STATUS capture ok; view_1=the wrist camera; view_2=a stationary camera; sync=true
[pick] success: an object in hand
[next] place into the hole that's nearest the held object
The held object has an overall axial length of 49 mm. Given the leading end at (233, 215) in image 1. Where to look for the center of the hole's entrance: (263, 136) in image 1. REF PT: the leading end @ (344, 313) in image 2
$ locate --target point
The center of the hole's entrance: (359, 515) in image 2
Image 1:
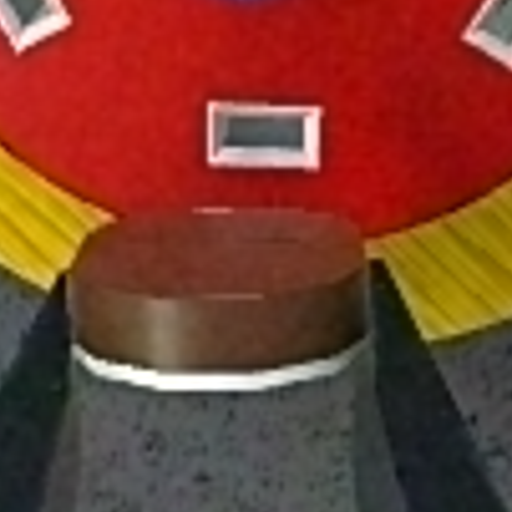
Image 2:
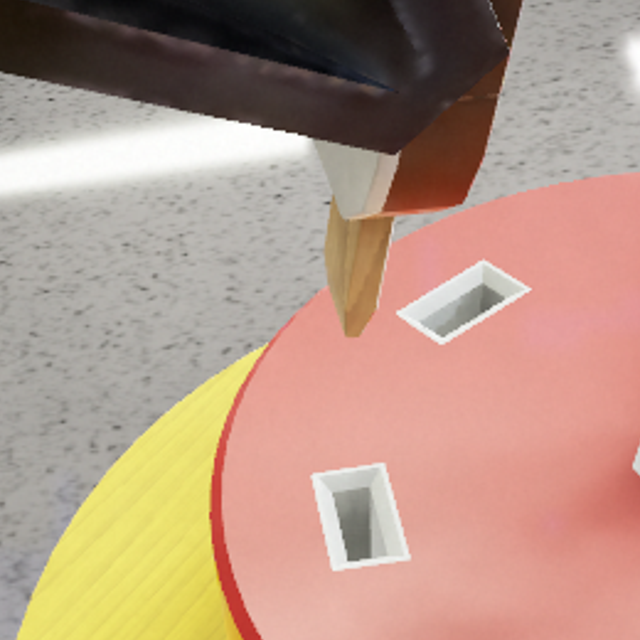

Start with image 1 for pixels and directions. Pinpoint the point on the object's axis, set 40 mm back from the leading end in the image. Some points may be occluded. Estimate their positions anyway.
(217, 313)

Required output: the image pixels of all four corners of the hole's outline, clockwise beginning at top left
(216, 112), (311, 115), (309, 160), (216, 156)

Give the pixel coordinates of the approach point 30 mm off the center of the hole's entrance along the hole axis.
(251, 222)

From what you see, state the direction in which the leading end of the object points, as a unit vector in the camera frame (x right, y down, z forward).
[0.04, -0.21, 0.98]

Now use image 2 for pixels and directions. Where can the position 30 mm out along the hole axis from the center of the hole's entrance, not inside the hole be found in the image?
(353, 297)

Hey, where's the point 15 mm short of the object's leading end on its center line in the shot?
(367, 175)

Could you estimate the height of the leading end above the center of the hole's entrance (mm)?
27 mm

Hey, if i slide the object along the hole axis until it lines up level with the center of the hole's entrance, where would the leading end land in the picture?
(350, 501)

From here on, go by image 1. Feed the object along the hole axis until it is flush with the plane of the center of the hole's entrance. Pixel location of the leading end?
(246, 139)

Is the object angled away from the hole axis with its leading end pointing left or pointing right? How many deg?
0°

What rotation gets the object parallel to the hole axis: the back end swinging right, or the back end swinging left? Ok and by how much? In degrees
0°

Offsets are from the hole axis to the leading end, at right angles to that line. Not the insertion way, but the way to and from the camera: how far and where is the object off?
1 mm too far from the camera

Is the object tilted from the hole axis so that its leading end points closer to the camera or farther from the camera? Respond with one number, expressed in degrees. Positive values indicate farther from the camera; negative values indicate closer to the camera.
9

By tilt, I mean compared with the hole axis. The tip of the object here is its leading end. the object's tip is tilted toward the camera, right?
no

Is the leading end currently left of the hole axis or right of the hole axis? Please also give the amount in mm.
left, 2 mm

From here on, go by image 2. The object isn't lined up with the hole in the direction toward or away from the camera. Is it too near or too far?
Too far
